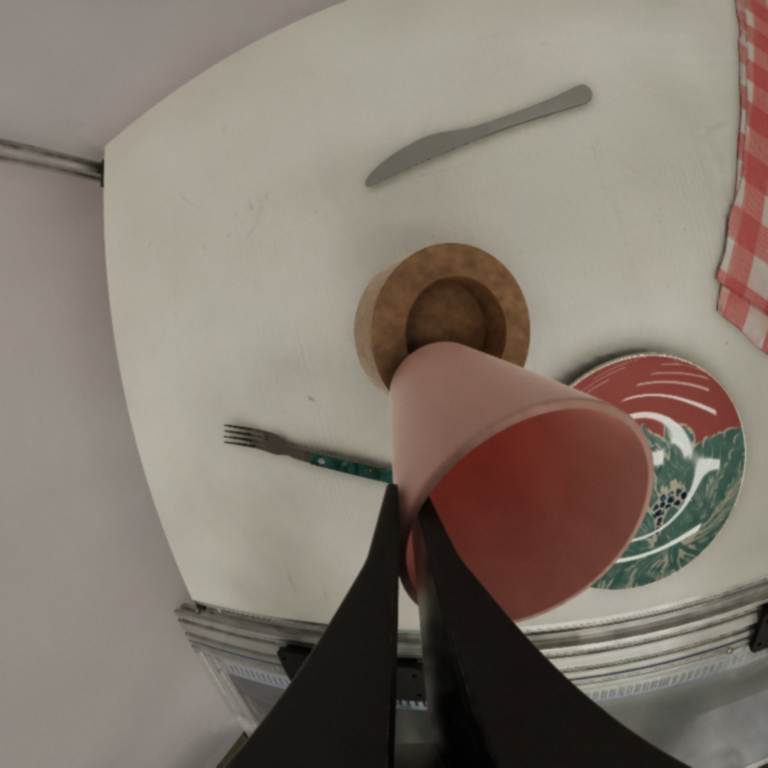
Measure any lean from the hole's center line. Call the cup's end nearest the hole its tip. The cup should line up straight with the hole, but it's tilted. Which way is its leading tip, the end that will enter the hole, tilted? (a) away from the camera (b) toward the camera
a

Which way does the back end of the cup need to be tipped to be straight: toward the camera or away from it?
The back end needs to be tipped away from the camera.

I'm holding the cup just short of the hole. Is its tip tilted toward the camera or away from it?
Away from the camera.

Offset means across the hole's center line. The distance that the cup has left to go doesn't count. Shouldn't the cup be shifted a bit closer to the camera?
No

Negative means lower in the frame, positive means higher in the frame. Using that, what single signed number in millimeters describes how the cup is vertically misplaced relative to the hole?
-36 mm

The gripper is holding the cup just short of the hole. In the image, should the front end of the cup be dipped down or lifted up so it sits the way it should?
down

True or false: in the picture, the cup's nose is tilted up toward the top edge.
True

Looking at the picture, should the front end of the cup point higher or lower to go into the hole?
lower
